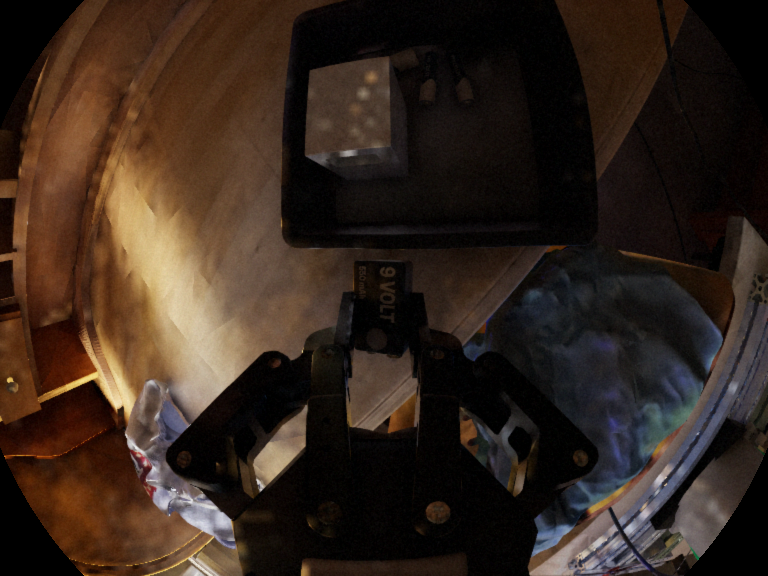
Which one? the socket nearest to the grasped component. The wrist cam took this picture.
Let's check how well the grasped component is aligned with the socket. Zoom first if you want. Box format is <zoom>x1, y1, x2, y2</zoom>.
<zoom>210, 80, 560, 430</zoom>
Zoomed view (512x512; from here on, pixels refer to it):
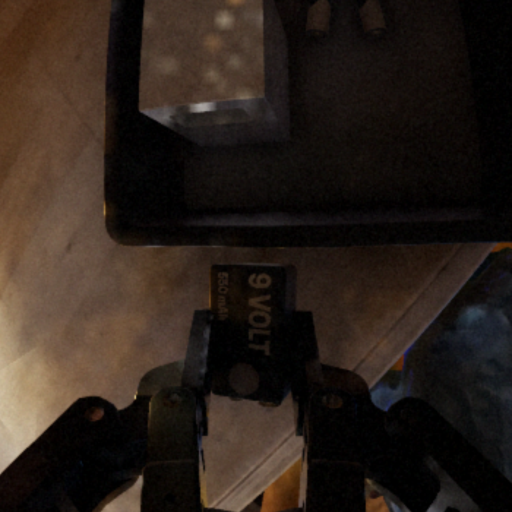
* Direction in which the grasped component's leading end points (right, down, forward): [0.01, -0.99, -0.15]
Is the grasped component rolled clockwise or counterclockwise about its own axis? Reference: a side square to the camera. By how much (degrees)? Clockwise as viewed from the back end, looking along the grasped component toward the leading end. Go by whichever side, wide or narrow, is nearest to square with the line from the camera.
21° counterclockwise
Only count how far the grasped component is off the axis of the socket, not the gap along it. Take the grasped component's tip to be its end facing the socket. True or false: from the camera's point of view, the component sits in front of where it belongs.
True
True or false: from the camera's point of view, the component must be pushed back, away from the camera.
True
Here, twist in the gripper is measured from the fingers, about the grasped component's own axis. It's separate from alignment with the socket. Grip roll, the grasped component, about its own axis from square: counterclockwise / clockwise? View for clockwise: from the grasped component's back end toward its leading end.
Counterclockwise
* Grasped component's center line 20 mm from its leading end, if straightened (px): (254, 323)
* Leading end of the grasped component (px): (253, 263)
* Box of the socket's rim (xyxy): [166, 107, 253, 127]
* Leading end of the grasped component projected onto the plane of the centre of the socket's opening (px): (252, 108)
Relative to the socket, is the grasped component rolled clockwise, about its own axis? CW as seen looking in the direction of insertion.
No
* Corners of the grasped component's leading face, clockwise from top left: (207, 264), (228, 261), (298, 263), (283, 266)
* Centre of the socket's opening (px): (211, 118)
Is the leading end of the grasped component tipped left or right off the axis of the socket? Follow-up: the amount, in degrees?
1° right
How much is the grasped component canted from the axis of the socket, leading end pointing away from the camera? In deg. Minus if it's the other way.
1
